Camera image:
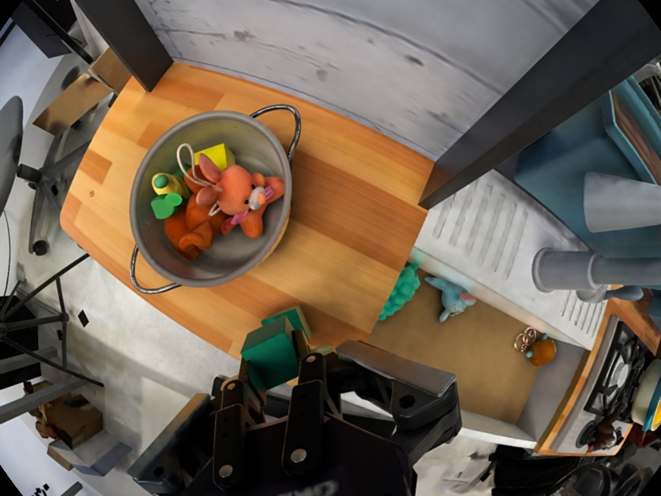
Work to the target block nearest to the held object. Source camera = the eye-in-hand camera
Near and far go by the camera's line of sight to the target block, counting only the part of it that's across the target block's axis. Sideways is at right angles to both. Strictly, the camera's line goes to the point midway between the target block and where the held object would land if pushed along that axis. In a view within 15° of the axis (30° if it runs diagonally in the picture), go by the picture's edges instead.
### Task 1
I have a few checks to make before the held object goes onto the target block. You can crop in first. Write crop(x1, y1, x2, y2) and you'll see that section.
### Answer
crop(220, 280, 330, 390)
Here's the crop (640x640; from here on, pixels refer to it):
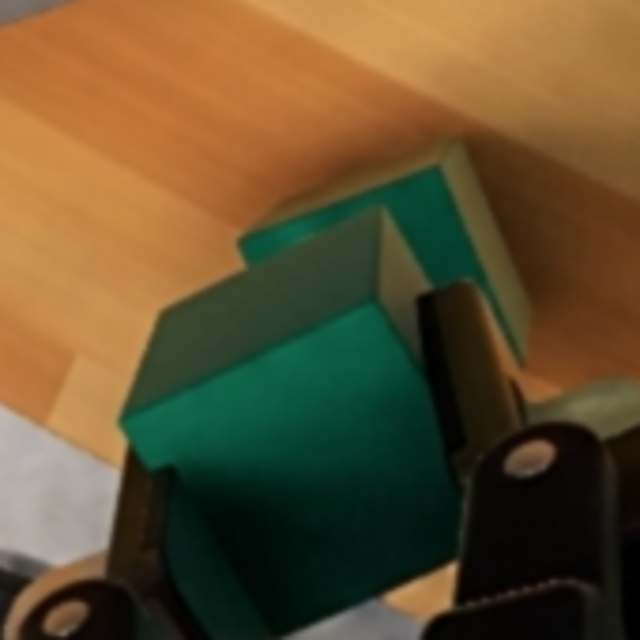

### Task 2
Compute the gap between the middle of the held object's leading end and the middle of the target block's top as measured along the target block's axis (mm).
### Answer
27

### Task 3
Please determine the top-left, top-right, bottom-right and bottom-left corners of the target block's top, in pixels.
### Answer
x=234, y=239, x=440, y=165, x=524, y=369, x=320, y=439

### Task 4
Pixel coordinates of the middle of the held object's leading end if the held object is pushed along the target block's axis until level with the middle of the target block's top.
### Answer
x=366, y=303

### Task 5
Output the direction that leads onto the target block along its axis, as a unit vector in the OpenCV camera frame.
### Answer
[-0.03, 0.06, 1.00]

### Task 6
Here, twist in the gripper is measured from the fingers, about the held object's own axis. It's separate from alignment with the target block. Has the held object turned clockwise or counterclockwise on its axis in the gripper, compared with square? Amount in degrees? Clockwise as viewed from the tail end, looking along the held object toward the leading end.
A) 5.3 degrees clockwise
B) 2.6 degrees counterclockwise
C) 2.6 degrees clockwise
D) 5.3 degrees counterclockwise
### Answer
D

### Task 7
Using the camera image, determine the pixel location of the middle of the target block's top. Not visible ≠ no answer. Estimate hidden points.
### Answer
x=378, y=306

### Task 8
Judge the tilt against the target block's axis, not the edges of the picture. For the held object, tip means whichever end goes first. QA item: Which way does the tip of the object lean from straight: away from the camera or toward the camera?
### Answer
The tip leans 3.7° toward the camera.

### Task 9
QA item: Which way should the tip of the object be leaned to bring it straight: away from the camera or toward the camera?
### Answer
The tip should be leaned 3.7° away from the camera.

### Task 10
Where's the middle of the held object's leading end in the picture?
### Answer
x=332, y=361

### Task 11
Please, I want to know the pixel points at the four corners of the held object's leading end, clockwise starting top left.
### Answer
x=157, y=309, x=381, y=199, x=505, y=407, x=288, y=509

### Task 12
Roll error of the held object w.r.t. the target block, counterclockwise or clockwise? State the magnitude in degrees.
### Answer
6.1 degrees counterclockwise

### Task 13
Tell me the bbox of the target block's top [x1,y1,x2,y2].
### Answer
[234, 165, 524, 439]

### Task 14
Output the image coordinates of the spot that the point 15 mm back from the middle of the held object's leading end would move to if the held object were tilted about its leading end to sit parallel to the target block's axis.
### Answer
x=308, y=400

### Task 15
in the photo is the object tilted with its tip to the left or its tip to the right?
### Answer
left

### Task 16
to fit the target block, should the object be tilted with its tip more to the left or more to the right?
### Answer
right

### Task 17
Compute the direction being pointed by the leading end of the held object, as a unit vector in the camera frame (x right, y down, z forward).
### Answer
[-0.14, -0.08, 0.99]
